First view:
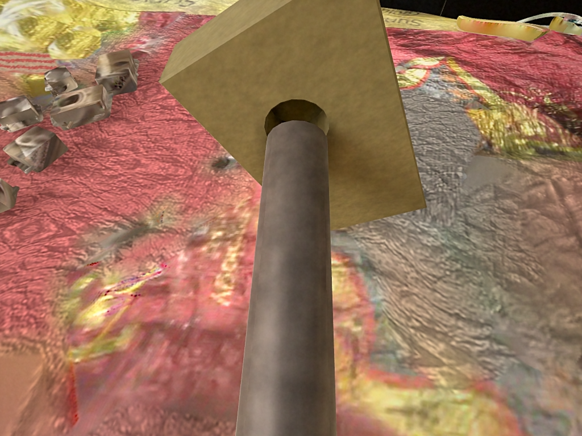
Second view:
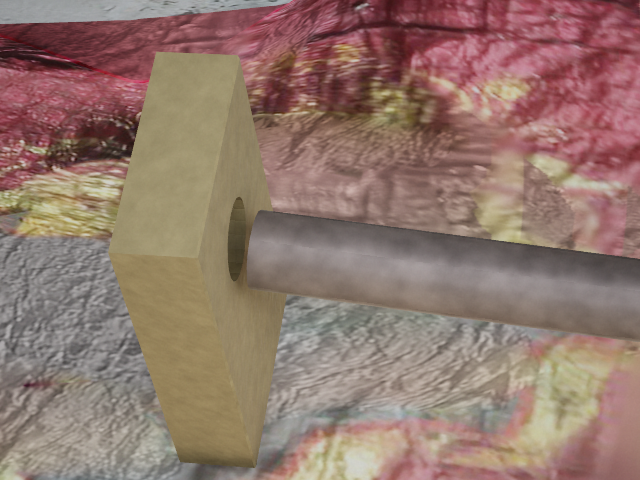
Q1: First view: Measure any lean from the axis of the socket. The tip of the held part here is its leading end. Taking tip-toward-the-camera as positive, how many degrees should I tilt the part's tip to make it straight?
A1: -4 degrees
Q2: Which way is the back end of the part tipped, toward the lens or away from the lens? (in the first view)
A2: Away from the lens
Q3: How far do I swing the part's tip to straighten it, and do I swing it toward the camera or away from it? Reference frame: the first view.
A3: 4°, away from the camera
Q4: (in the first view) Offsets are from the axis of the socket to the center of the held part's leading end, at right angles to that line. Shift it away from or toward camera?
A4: Toward
